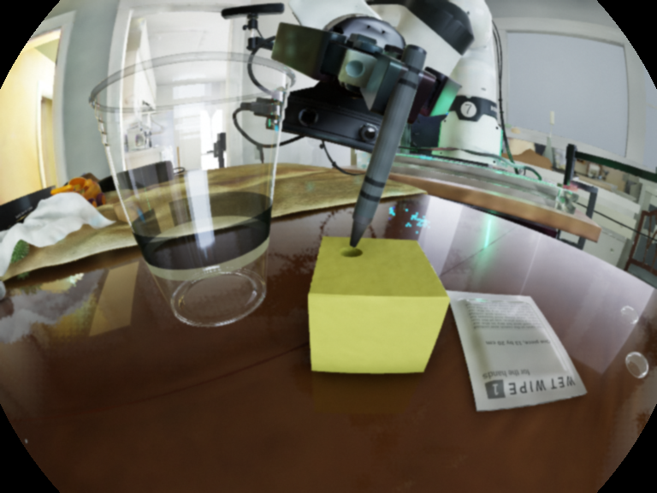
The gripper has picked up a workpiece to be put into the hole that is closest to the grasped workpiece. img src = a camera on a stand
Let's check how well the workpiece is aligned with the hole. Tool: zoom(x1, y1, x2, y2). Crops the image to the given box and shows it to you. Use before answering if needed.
zoom(290, 160, 400, 270)
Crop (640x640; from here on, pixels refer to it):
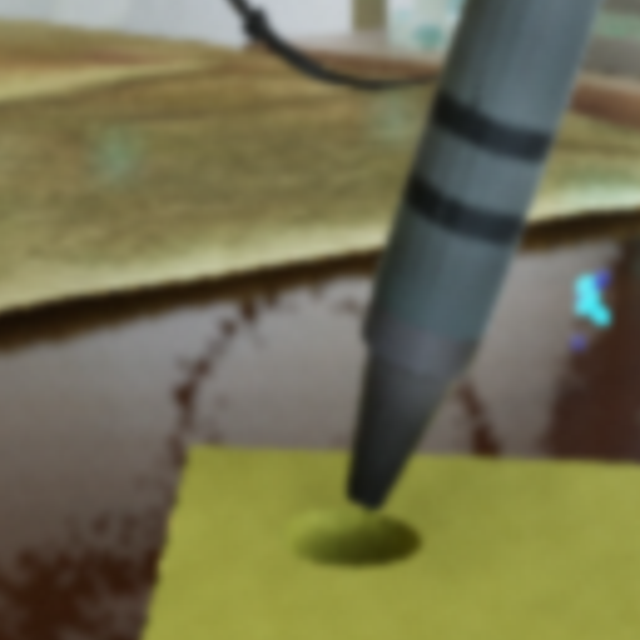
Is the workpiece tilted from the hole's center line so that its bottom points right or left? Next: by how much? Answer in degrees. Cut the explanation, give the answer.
15° left
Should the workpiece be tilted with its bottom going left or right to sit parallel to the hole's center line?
Right
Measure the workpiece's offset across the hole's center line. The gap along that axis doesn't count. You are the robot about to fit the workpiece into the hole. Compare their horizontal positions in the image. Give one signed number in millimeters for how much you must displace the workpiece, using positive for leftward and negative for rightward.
+1 mm
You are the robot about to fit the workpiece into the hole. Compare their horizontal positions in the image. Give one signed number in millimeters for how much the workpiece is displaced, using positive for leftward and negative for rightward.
-1 mm
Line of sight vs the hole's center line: 64°
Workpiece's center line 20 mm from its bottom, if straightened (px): (375, 222)
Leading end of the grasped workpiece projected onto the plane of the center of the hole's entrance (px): (361, 523)
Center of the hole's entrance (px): (349, 537)
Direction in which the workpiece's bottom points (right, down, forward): [-0.26, 0.85, 0.45]
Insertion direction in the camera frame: [-0.01, 0.91, 0.42]
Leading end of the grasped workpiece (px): (362, 504)
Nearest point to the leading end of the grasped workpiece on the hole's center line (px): (350, 518)
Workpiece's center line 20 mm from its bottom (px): (454, 239)
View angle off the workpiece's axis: 65°
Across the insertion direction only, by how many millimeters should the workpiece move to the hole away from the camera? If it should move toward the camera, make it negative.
-2 mm
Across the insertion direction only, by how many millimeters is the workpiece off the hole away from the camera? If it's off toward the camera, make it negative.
+2 mm
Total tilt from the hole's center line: 15°
